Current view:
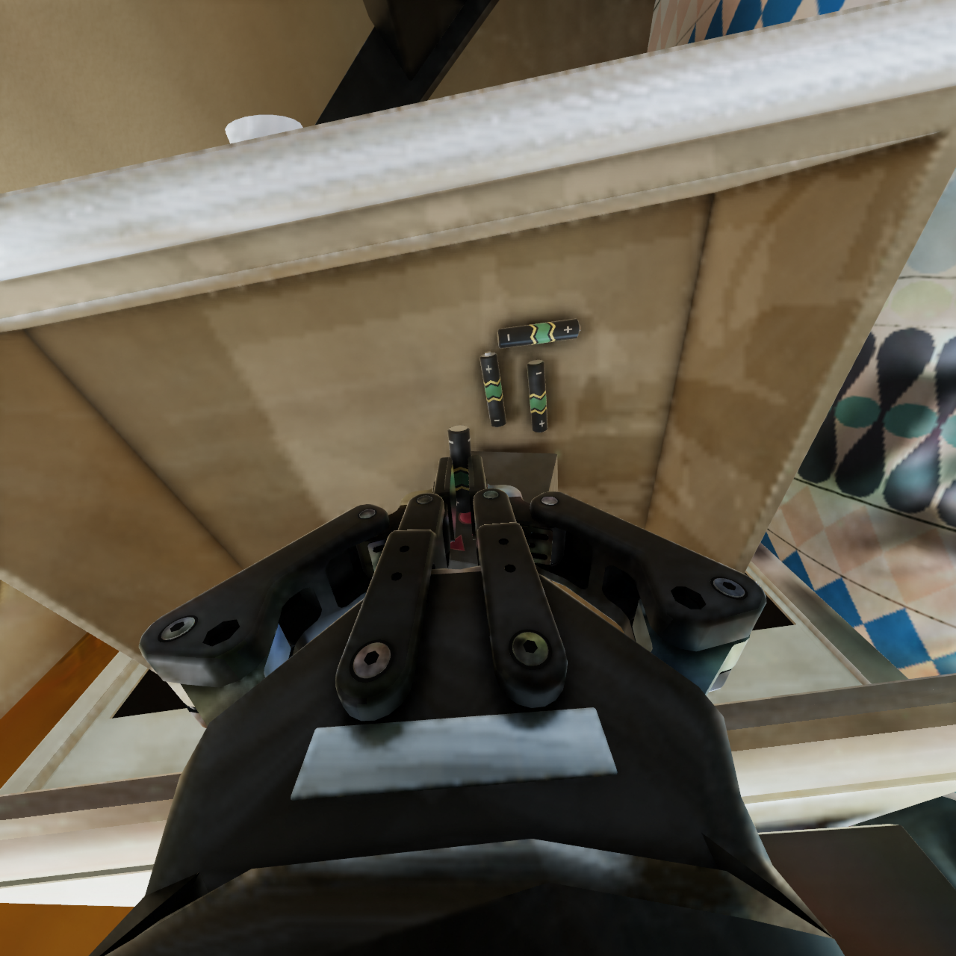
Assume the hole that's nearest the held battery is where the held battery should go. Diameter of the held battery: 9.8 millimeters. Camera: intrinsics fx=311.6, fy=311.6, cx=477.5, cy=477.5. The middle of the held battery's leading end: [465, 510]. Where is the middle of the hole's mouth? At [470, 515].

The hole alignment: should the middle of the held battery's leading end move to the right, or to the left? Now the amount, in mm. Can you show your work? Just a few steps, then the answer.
Leading end at [465, 510], hole at [470, 515]
Gap along the axis ≈ 2.2 mm
Pushed straight in, it lands at [466, 514]
Its miss has a component of 4.1 px to the left
Scale that way ≈ 1.98 px/mm
Offset = 4.1 / 1.98 = 2.1 mm
=> 2.1 mm right
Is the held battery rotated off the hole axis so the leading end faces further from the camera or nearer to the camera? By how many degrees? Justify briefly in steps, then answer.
If it were straight, the held battery would be seen about 50° from end-on
It's seen about 56° from end-on
Its back end leans 56 - 50 = 6° further from the camera, so its leading end points nearer to the camera
=> 6° nearer
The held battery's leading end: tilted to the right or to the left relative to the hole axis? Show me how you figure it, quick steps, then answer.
Leading end at [465, 510]
30 mm back along its center line: [460, 456]
If it were straight, that would be at [452, 460]
The difference has a component of 8.8 px to the right
At about 2.21 px/mm, that's 8.8 / 2.21 = 4.0 mm
Its back end leans asin(4.0 / 30) = 8° that way, so its leading end points to the left
=> left
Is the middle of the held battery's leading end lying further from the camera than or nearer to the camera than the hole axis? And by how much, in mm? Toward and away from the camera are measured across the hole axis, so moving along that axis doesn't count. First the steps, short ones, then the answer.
Leading end at [465, 510], hole at [470, 515]
Gap along the axis ≈ 2.2 mm
Pushed straight in, it lands at [466, 514]
Its miss has a component of 2.5 px further from the camera
Scale that way ≈ 1.3 px/mm
Offset = 2.5 / 1.3 = 1.9 mm
=> 1.9 mm further
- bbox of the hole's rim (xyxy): [460, 508, 480, 522]
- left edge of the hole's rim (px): [460, 518]
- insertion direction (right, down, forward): [0.16, 0.81, 0.57]
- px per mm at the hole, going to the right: 2.0
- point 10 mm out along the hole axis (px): [466, 500]
